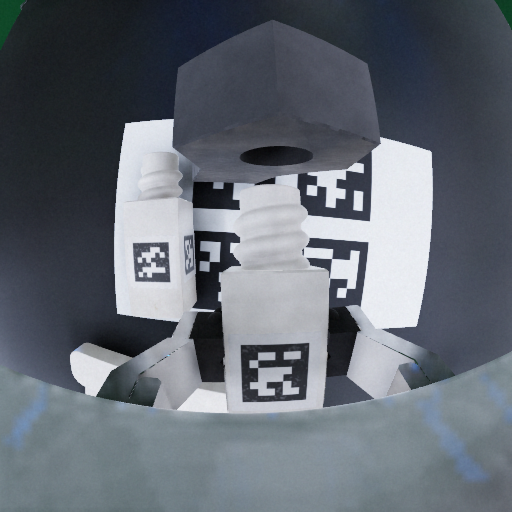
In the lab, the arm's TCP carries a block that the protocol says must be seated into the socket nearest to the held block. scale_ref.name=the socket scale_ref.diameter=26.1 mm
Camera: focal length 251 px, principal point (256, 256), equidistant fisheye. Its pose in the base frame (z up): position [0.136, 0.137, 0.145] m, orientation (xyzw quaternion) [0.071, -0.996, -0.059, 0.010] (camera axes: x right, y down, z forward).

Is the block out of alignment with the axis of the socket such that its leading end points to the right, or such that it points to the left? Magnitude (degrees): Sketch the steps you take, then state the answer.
Leading end at (269, 191)
50 mm back along its center line: (272, 340)
If it were straight, that would be at (271, 334)
The difference has a component of 1.4 px to the right
At about 2.85 px/mm, that's 1.4 / 2.85 = 0.5 mm
Its back end leans asin(0.5 / 50) = 1° that way, so its leading end points to the left
So: left, 1°

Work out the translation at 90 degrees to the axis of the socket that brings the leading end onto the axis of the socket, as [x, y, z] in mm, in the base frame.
[-3.0, -0.5, -3.4]

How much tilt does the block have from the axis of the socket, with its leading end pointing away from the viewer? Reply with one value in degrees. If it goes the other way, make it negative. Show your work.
If it were straight, the block would be seen about 82° from end-on
It's seen about 76° from end-on
Its back end leans 82 - 76 = 6° toward the viewer, so its leading end points away from the viewer
So: 6

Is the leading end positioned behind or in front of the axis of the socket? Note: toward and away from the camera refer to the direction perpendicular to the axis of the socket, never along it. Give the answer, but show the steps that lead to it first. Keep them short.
Leading end at (269, 191), socket at (276, 157)
Gap along the axis ≈ 12.9 mm
Pushed straight in, it lands at (268, 154)
Its miss has a component of 2.8 px toward the viewer
Scale that way ≈ 0.78 px/mm
Offset = 2.8 / 0.78 = 3.6 mm
So: in front

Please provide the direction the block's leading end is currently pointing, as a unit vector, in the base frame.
[0.16, -0.98, -0.11]

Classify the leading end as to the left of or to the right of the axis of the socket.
left

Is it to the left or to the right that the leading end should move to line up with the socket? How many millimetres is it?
right, 2.7 mm

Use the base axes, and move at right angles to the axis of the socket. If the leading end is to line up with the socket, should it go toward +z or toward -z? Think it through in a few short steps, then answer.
Move to the right ≈ 2.7 mm, along [-0.98, -0.16, 0.09]
Move away from the viewer ≈ 3.7 mm, along [-0.08, -0.01, -1.00]
z: 2.7 × 0.09 + 3.7 × -1.0 = -3.5 mm
So: -z

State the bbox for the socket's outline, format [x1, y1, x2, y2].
[239, 146, 313, 165]

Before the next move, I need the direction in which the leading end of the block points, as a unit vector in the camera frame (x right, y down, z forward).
[-0.02, -1.00, -0.01]

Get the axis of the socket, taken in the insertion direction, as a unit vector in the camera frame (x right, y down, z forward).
[-0.02, -0.99, -0.12]
